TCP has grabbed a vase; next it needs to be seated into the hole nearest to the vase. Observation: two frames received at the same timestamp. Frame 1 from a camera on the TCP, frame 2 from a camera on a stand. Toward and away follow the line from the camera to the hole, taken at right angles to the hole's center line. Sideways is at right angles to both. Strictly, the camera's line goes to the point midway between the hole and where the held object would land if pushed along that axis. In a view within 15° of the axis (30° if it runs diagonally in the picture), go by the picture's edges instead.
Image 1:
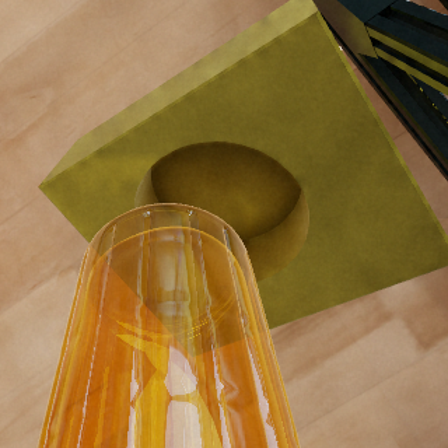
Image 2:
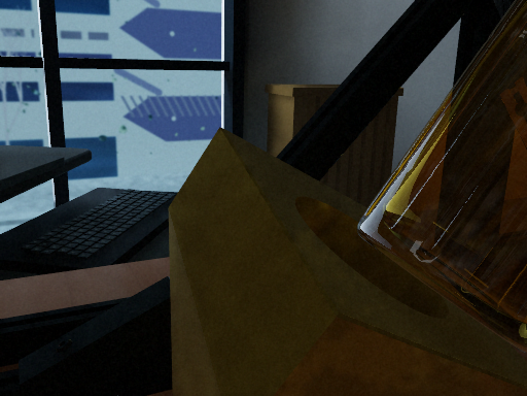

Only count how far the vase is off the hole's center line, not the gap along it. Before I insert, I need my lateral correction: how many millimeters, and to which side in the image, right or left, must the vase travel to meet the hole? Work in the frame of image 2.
22.3 mm, left

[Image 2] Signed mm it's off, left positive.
-22.3 mm

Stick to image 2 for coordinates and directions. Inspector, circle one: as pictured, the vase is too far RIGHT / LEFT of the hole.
Right

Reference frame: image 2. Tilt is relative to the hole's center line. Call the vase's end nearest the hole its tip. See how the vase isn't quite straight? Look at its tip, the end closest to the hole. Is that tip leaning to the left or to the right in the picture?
Right

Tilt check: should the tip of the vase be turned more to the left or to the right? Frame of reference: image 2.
left

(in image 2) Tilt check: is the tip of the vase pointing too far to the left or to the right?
right

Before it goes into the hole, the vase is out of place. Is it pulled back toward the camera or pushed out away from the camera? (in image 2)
Pulled back

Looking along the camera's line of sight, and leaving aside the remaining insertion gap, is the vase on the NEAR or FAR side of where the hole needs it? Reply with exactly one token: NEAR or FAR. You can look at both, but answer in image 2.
NEAR

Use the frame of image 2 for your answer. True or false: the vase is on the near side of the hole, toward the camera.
True

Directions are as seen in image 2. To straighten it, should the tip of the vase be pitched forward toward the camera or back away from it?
The tip should be pitched back away from the camera.

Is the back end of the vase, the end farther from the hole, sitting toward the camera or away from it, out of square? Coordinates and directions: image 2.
Away from it

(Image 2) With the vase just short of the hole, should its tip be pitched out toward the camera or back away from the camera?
Back away from the camera
